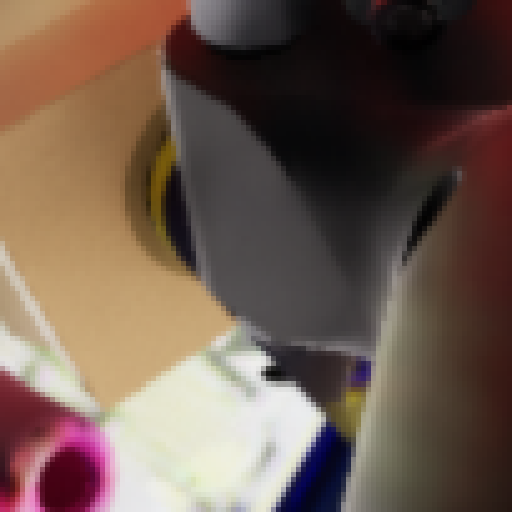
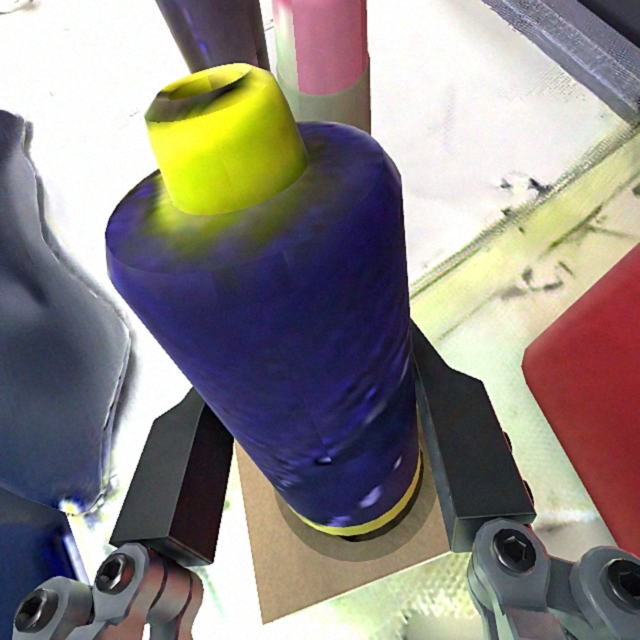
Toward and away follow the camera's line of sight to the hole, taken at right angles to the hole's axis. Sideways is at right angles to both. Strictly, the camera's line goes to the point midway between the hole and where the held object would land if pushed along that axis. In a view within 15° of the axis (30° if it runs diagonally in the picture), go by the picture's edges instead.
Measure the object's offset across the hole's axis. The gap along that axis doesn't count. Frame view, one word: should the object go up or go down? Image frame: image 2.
down

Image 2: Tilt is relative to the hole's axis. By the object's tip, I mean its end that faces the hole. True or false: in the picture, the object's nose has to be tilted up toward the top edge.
True

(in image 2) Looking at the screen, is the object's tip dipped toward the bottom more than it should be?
Yes

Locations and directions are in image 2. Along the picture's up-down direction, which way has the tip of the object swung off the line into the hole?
Downward

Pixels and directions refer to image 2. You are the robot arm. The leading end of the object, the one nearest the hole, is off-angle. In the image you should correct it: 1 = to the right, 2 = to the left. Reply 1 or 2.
1
